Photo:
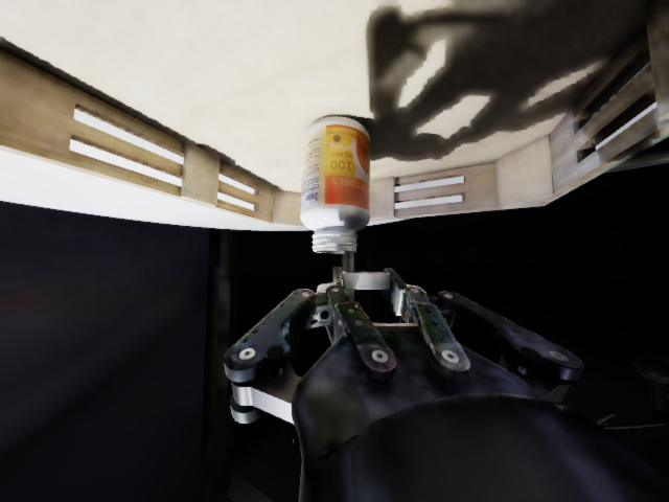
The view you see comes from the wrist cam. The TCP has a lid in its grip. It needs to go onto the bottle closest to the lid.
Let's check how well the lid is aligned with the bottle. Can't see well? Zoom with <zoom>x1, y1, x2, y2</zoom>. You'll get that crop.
<zoom>280, 190, 450, 360</zoom>
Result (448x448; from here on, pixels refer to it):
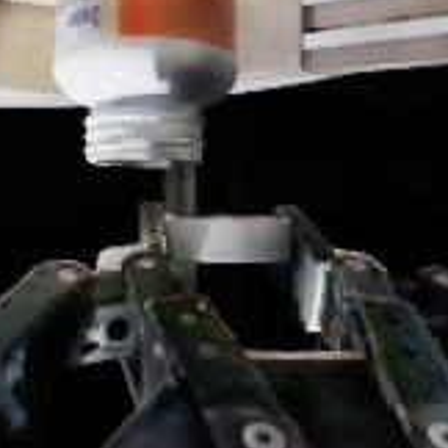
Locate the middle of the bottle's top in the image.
(144, 162)
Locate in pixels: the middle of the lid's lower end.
(222, 216)
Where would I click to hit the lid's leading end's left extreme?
(157, 215)
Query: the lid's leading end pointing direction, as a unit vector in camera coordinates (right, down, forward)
[0.02, -1.00, 0.07]
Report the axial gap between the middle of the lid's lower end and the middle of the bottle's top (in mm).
16.1 mm
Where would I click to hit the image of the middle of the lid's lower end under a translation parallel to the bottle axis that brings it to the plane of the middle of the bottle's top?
(222, 164)
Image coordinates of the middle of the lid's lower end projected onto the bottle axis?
(143, 215)
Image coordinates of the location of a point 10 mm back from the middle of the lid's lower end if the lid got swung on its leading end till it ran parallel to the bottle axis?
(222, 250)
